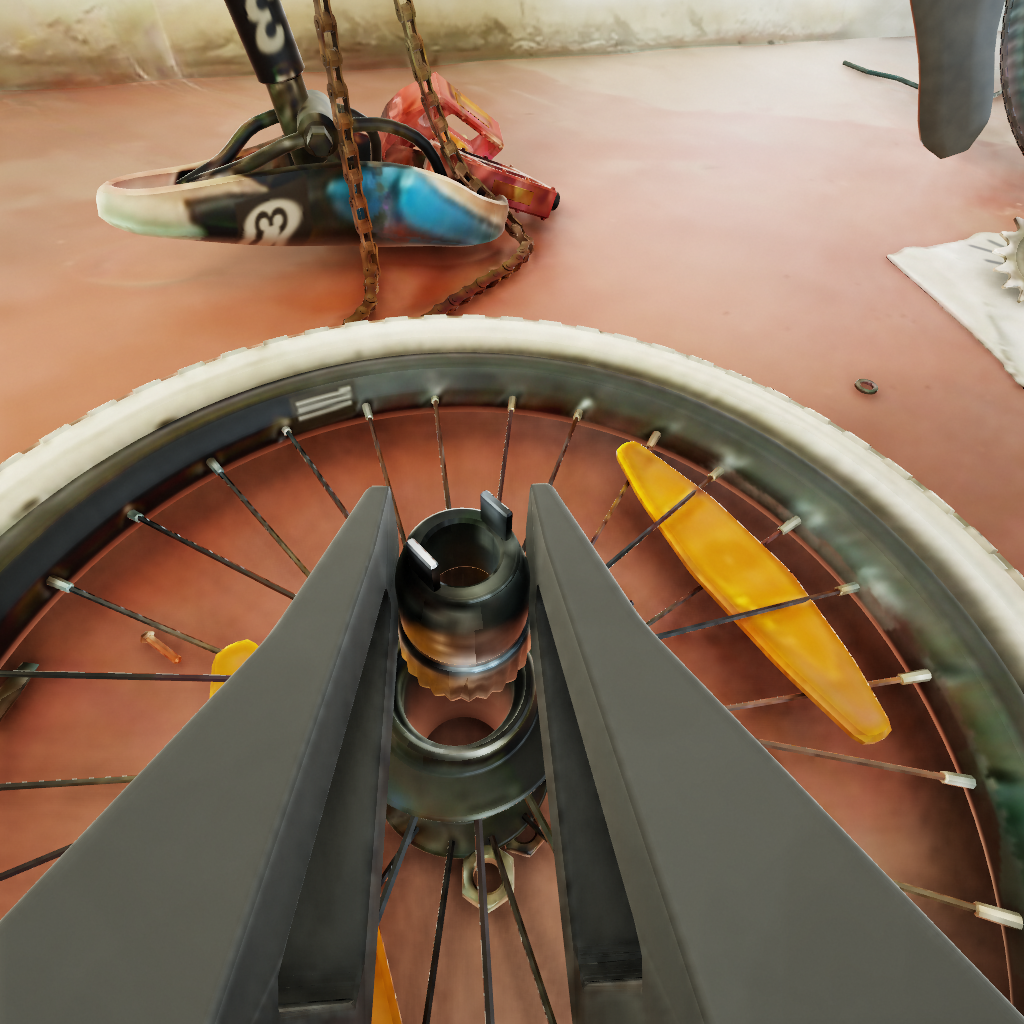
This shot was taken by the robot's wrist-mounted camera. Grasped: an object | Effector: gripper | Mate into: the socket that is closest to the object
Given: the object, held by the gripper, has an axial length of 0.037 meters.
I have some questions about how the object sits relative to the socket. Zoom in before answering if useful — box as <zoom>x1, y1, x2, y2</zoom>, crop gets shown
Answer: <zoom>240, 380, 770, 910</zoom>
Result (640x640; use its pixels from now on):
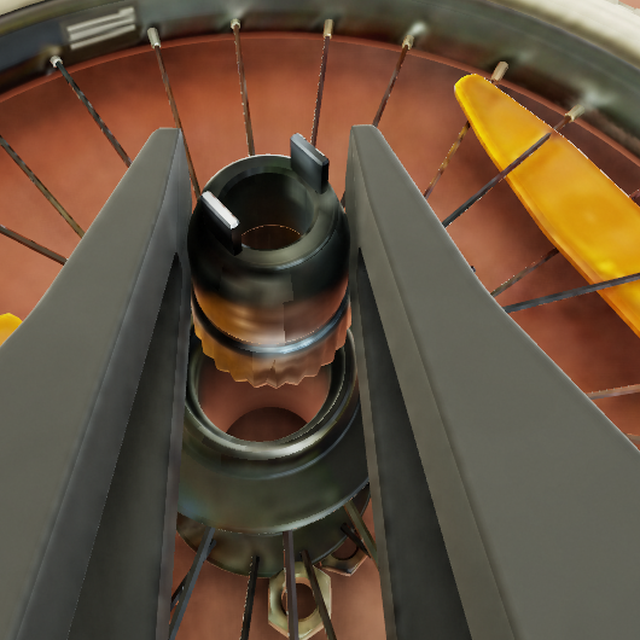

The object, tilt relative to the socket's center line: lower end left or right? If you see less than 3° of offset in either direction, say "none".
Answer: none

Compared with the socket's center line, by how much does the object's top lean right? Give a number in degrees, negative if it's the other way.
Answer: -1

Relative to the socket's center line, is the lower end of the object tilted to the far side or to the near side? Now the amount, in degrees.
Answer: 0°

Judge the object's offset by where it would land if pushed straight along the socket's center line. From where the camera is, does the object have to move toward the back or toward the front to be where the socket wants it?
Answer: back

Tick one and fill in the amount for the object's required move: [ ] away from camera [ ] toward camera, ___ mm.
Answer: Away from camera, 8.6 mm

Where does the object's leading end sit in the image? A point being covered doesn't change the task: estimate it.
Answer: [273, 320]

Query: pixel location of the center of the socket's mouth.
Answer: [261, 358]

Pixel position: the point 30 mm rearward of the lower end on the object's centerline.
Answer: [267, 211]

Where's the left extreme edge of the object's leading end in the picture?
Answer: [199, 326]

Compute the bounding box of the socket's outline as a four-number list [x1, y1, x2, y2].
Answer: [175, 283, 347, 446]

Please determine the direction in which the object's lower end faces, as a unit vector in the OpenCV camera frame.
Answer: [-0.03, 0.63, 0.78]

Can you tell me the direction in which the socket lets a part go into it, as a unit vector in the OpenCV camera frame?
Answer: [-0.04, 0.63, 0.77]

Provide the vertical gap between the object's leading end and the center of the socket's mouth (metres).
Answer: 0.0335 m

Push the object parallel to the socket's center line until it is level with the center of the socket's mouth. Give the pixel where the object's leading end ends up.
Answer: [276, 400]

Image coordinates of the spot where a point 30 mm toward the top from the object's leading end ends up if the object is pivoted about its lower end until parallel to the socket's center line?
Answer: [269, 209]

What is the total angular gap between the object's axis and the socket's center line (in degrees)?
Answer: 1°
